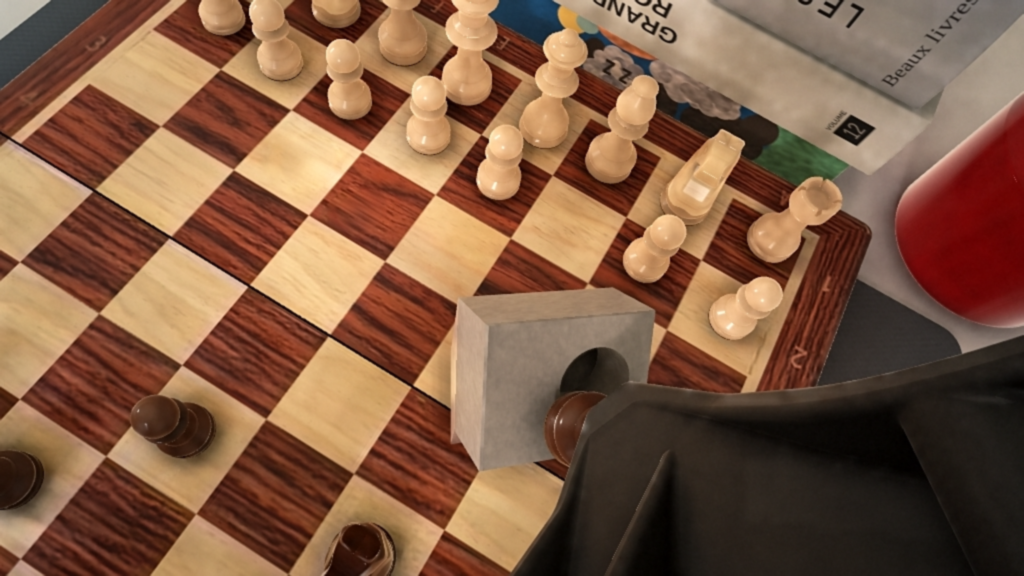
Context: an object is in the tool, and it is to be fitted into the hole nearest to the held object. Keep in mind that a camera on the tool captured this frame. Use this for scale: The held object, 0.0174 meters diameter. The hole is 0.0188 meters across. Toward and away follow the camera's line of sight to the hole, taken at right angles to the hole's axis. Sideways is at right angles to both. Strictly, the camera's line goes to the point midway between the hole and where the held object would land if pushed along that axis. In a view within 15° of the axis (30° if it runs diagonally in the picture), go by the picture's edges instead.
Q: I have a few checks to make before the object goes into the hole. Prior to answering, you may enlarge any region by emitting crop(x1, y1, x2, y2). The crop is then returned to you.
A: crop(450, 270, 690, 510)
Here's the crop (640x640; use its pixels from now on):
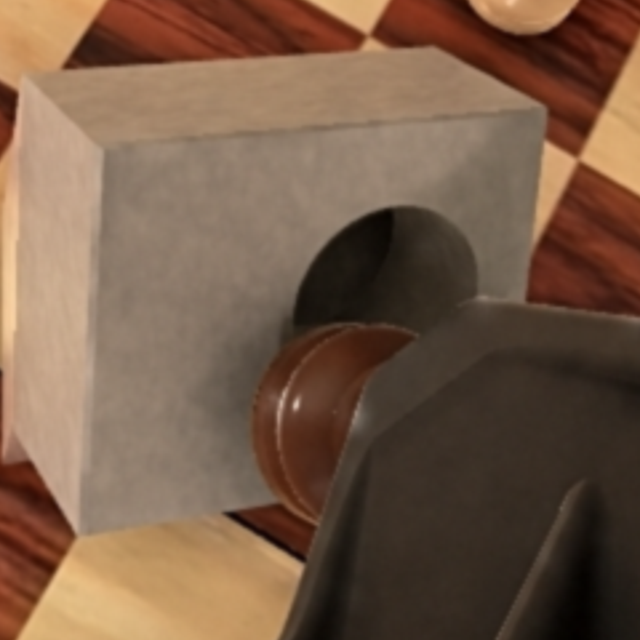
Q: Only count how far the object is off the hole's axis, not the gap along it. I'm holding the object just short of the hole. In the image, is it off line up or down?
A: down
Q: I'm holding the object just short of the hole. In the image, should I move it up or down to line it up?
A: up
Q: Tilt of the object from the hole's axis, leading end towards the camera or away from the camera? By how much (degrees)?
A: away, 17 degrees
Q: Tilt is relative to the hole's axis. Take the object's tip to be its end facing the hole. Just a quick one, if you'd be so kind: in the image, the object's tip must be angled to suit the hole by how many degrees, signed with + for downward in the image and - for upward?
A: -15°
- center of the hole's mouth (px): (387,304)
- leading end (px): (342,424)
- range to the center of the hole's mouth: 15.4 cm
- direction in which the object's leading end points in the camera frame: [-0.33, 0.12, 0.93]
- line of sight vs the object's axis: 26 degrees
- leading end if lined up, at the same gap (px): (422,334)
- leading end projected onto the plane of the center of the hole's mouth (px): (310,391)
